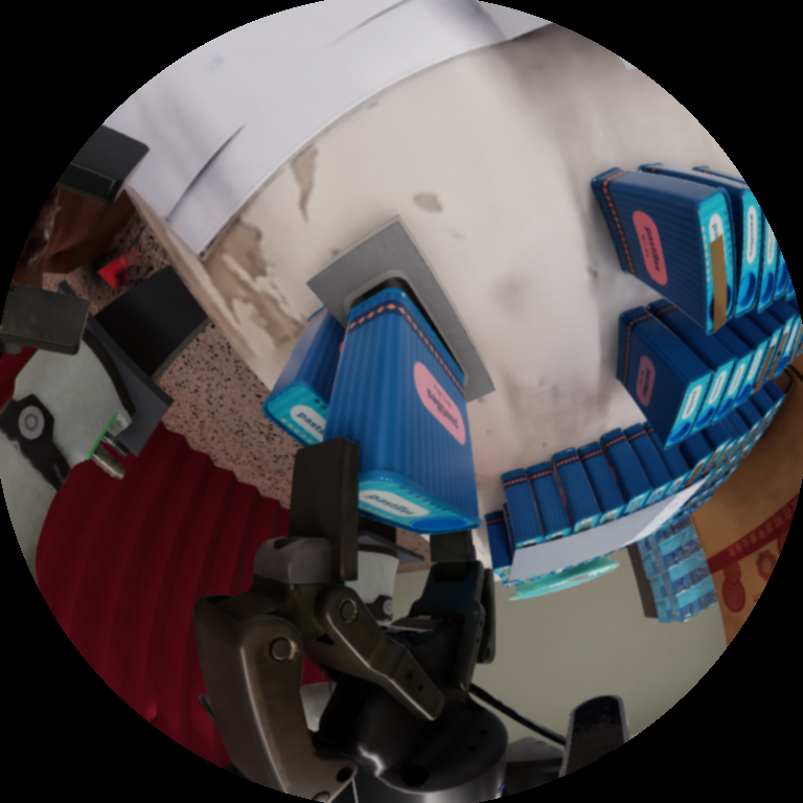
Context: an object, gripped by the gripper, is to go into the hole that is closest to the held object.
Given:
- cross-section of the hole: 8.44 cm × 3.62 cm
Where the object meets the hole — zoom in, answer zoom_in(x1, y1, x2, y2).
zoom_in(170, 170, 630, 630)
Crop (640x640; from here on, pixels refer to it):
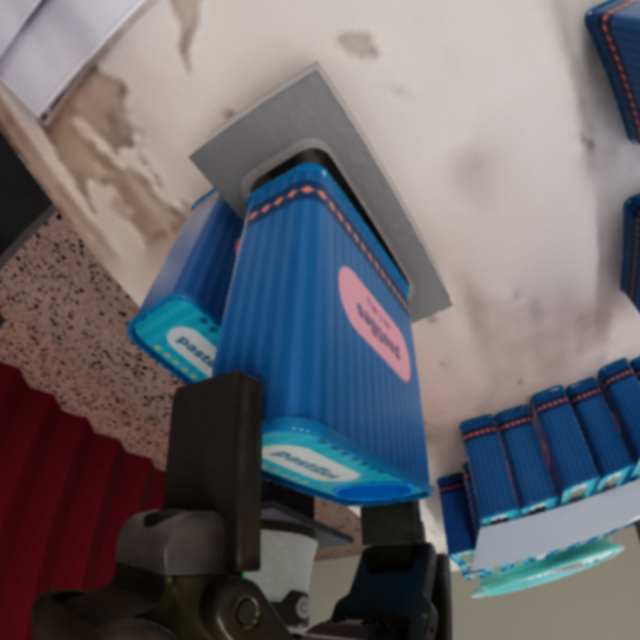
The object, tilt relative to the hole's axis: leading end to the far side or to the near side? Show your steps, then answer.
Leading end at (336, 249)
50 mm back along its center line: (337, 353)
If it were straight, that would be at (340, 336)
The difference has a component of 18.3 px to the far side
At about 2.15 px/mm, that's 18.3 / 2.15 = 8.5 mm
Its tail end leans asin(8.5 / 50) = 10° that way, so its leading end points to the near side
=> near side
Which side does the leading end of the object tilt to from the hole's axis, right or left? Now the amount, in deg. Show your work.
Leading end at (336, 249)
50 mm back along its center line: (337, 353)
If it were straight, that would be at (340, 336)
The difference has a component of 4.9 px left
At about 3.13 px/mm, that's 4.9 / 3.13 = 1.6 mm
Its tail end leans asin(1.6 / 50) = 2° that way, so its leading end points right
=> 2° right
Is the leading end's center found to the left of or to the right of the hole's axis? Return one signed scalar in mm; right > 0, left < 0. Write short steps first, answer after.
Leading end at (336, 249), hole at (336, 243)
Gap along the axis ≈ 7.2 mm
Pushed straight in, it lands at (335, 240)
Its miss has a component of 0.4 px left
Scale that way ≈ 2.35 px/mm
Offset = 0.4 / 2.35 = 0.2 mm
=> -0.2
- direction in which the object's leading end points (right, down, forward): [0.02, -0.80, 0.60]
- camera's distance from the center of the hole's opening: 16.8 cm
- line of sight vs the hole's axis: 32°
